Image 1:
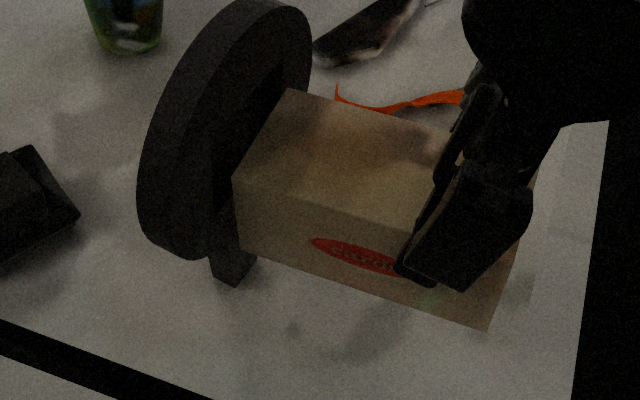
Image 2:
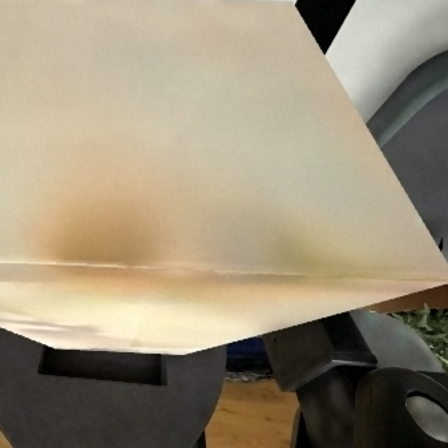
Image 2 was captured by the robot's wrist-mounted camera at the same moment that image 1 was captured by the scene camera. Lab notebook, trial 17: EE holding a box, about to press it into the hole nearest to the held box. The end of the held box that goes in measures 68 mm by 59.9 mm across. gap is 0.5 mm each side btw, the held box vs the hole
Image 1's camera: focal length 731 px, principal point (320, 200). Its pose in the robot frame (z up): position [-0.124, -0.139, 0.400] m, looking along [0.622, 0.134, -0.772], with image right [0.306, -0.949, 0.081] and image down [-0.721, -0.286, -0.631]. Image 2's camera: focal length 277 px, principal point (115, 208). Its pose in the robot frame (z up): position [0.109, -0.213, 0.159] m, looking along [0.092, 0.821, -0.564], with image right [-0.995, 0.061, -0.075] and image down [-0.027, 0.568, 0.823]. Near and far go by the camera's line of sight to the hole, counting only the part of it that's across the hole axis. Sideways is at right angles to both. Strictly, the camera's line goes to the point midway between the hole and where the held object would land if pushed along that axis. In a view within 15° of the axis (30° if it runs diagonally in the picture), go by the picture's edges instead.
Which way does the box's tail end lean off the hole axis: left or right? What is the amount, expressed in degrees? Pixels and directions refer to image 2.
Left, 5 degrees
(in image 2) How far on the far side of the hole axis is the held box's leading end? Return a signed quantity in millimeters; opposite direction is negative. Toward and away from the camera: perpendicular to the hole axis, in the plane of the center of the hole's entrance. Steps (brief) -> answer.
Image 2: leading end at (120, 293), hole at (108, 319)
Image 1: leading end at (262, 168), hole at (248, 138)
Let g be the gap along the axis, d the offset away from image 2's camera, and s the offset to the right in image 2
s ≈ 0.8 mm
In image 2 it looks 15.6 mm out along the axis: 0.23 g + 0.97 d - 0.01 s = 15.6
In image 1 it looks 13.5 mm out along the axis: 0.93 g + 0.19 d - 0.31 s = 13.5
Solving: g = 12.1 mm, d = 13.2 mm
So: 13.2
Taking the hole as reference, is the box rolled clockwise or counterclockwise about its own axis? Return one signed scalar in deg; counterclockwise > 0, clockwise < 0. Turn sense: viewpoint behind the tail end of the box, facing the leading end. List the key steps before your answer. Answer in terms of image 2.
Across its leading end, its midline runs from (62, 291) to (180, 296)
Matched to the hole, that would run from (62, 289) to (180, 298)
So it's rolled about 2° counterclockwise
So: 2
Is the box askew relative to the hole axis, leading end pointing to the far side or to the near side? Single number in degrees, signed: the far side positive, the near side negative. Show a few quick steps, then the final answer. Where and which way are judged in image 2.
If it were straight, the box would be seen about 19° from end-on
It's seen about 14° from end-on
Its tail end leans 19 - 14 = 5° to the near side, so its leading end points to the far side
So: 5
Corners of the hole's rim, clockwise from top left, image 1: (283, 57), (279, 138), (213, 217), (210, 137)
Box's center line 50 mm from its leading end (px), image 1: (351, 196)
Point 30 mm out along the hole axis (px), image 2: (113, 306)
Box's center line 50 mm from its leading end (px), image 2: (122, 264)
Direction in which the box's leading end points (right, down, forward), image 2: [0.00, 0.51, 0.86]
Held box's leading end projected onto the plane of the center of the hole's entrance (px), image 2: (118, 299)
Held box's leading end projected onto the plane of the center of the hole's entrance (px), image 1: (243, 159)
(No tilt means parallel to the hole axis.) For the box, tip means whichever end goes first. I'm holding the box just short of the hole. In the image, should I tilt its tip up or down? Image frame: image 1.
Up
